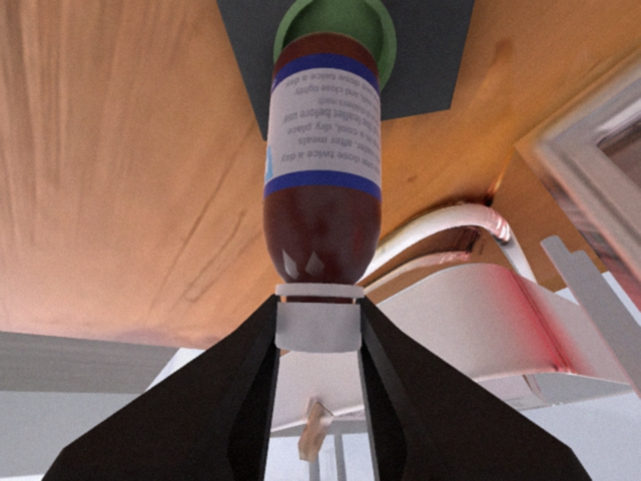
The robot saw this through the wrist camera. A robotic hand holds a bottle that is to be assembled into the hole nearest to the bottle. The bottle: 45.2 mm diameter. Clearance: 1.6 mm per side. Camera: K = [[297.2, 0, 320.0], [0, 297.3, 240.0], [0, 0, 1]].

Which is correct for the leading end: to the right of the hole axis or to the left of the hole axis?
Left
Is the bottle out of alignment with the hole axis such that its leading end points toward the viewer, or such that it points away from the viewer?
Toward
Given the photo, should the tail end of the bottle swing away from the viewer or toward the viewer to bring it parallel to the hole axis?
Toward
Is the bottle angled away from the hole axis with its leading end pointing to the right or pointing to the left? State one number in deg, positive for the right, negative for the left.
11.7
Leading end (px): [326, 73]
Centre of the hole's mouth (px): [335, 61]
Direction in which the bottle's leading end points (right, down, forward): [0.03, -0.98, 0.22]
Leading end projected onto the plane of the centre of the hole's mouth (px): [323, 62]
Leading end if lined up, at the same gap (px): [337, 72]
